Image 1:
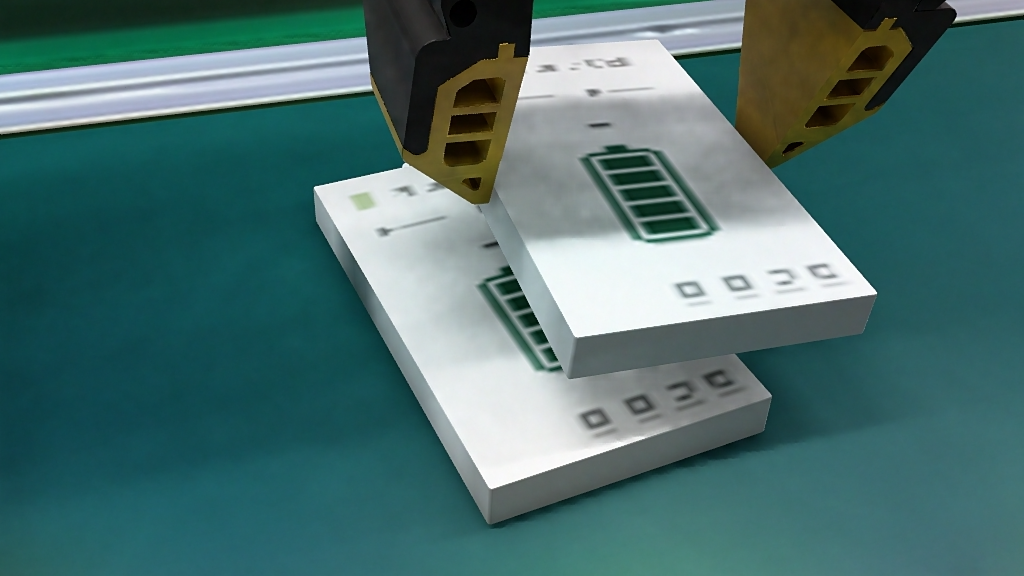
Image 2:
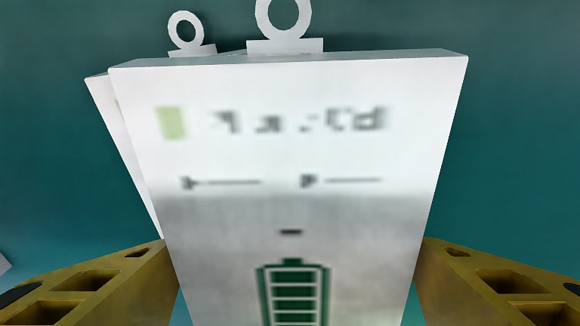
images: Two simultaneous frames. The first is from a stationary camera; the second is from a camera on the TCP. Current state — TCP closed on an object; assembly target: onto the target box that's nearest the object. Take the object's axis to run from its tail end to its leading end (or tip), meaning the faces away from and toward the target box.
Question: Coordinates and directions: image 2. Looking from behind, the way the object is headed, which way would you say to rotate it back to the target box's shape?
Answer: Counterclockwise.

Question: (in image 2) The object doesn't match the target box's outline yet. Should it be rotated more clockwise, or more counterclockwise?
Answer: It should be rotated more counterclockwise.

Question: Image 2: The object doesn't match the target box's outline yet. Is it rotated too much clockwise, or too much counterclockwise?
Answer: It's rotated too much clockwise.

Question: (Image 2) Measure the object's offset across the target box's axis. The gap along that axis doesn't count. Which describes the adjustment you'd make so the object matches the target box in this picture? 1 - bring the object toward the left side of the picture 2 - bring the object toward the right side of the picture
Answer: 1

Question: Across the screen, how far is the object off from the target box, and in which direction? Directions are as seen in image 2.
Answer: 26.4 mm to the right

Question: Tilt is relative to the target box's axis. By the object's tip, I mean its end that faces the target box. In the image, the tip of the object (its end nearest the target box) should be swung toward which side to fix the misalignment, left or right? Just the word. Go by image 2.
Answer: right

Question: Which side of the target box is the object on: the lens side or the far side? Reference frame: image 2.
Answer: the lens side

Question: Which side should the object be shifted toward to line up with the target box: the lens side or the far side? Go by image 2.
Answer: the far side

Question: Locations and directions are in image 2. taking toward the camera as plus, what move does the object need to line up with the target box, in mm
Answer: -11.6 mm
